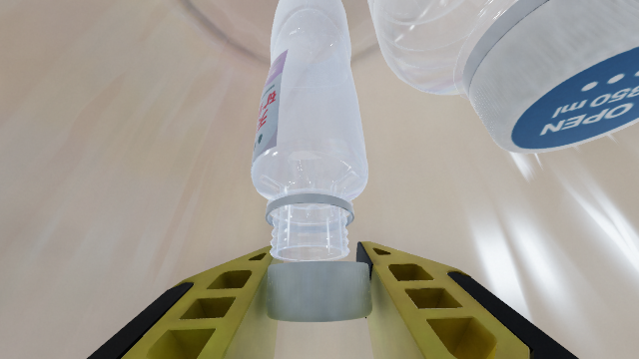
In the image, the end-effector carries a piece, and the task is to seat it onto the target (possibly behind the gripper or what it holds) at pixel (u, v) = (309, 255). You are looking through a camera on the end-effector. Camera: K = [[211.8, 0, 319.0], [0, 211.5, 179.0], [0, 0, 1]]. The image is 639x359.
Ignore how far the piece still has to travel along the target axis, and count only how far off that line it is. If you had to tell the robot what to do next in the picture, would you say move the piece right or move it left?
I'd say move it left.
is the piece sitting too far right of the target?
yes
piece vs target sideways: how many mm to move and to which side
3.0 mm, left
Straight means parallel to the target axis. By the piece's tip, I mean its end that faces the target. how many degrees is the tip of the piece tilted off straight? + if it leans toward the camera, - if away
+4°
